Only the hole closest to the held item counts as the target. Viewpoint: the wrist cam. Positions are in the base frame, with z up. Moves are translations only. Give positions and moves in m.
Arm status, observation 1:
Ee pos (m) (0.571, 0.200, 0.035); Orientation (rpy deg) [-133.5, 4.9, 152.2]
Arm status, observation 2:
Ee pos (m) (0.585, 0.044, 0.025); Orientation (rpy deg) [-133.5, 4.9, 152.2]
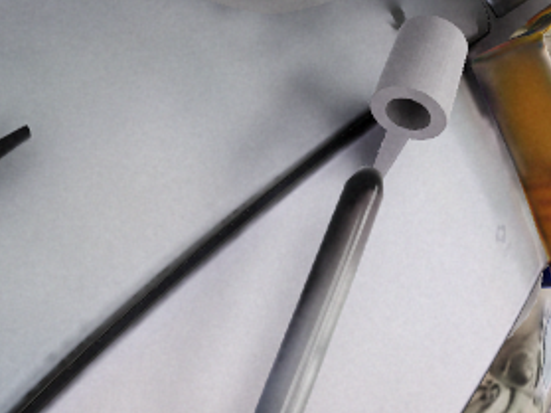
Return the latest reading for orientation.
[-133.5, 4.9, 152.2]
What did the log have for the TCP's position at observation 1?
(0.571, 0.200, 0.035)
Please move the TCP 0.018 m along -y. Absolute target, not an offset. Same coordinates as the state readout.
(0.585, 0.026, 0.025)
